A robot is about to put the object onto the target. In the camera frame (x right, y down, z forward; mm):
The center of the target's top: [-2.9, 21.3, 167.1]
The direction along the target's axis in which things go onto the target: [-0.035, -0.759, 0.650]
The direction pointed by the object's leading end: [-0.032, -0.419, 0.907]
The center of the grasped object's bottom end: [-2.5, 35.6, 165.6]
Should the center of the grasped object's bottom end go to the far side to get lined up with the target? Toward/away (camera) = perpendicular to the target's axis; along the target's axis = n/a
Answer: no
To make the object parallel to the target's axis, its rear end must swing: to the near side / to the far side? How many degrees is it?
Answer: far side, 25°
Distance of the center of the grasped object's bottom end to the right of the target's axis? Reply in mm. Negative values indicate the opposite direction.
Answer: 0
